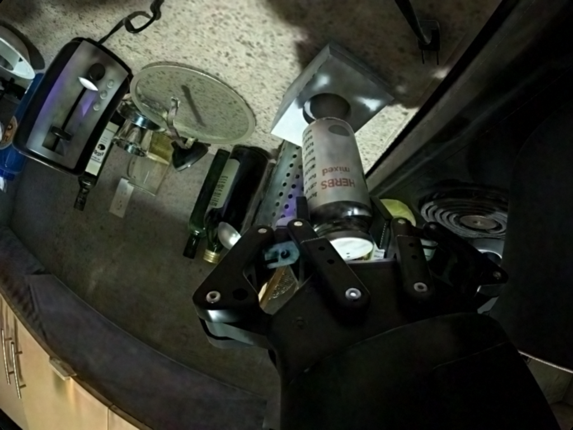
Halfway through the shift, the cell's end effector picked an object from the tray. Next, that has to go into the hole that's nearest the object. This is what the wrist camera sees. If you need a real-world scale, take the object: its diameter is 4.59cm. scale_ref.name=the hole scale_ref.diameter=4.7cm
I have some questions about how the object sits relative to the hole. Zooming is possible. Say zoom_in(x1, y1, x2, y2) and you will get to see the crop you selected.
zoom_in(160, 10, 440, 290)
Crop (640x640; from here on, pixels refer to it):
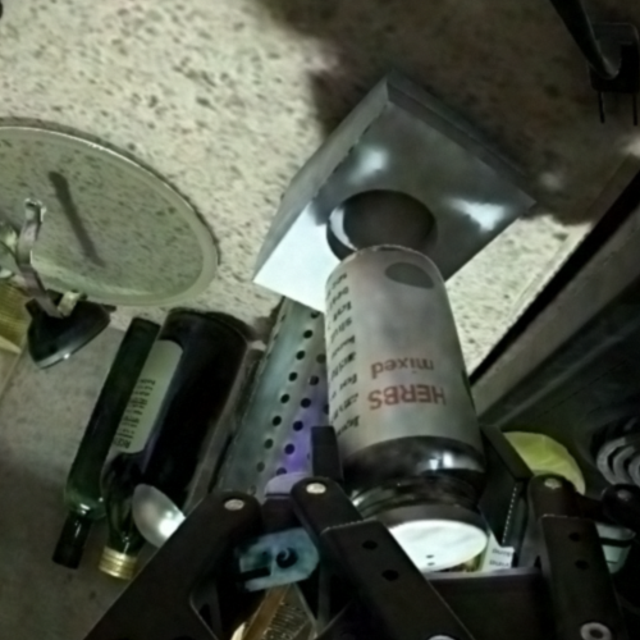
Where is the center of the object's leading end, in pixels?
(383, 287)
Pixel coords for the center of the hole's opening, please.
(382, 234)
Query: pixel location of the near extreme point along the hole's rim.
(380, 189)
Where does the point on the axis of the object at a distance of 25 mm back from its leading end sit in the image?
(390, 334)
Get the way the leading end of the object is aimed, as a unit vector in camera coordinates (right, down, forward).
[0.00, -0.87, 0.50]
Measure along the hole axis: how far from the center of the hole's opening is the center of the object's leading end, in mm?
32.7 mm
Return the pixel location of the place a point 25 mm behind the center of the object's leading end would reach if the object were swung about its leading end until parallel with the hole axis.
(384, 336)
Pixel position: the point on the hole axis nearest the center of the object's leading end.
(383, 287)
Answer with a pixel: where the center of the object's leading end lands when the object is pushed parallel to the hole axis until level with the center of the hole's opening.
(381, 234)
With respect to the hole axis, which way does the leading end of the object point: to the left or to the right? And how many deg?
5° left
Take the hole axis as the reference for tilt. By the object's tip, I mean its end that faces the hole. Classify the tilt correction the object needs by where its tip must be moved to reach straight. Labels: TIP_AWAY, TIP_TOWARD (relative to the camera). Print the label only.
TIP_TOWARD
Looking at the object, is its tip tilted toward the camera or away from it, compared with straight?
away
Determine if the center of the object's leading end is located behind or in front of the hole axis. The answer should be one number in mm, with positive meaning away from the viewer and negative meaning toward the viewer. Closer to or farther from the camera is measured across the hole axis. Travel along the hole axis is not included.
-0.1
